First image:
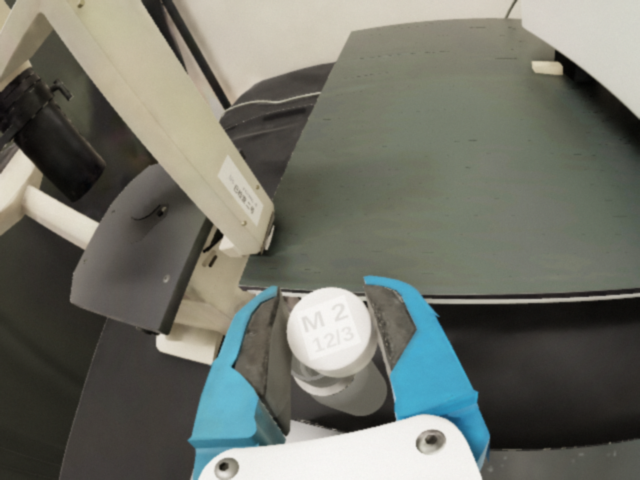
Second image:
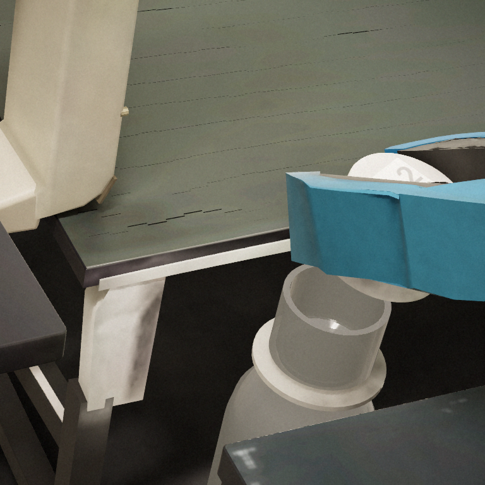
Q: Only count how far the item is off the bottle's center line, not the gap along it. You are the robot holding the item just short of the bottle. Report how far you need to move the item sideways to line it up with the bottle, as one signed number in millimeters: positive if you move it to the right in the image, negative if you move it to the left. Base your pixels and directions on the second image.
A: -8.9 mm
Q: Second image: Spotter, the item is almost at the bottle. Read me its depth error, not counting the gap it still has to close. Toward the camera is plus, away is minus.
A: -16.6 mm
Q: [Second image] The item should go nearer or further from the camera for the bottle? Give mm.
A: Nearer, 16.6 mm.
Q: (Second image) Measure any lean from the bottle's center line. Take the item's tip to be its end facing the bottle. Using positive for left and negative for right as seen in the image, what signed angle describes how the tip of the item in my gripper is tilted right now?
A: 8°
